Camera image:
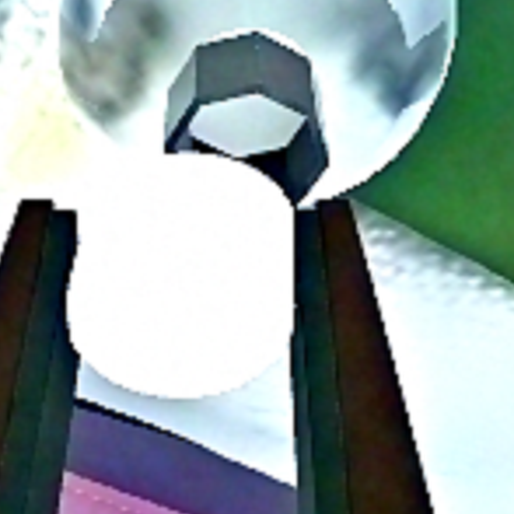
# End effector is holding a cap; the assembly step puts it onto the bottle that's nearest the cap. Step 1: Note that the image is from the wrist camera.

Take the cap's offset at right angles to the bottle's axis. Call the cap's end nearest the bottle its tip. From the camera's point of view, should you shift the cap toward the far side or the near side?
The near side
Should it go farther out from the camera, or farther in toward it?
Farther in toward the camera, 4 mm.
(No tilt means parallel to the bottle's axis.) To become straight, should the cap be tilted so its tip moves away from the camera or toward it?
It should be tilted so its tip moves away from the camera.
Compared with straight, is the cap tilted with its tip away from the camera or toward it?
It's tilted with its tip toward the camera.
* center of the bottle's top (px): [247, 155]
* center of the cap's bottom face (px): [190, 232]
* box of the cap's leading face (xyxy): [85, 152, 295, 302]
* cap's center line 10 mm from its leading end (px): [187, 287]
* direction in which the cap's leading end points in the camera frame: [0.07, -0.57, 0.82]
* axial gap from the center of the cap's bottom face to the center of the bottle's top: 12 mm
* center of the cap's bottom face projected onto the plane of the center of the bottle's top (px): [193, 178]
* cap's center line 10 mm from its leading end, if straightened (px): [187, 281]
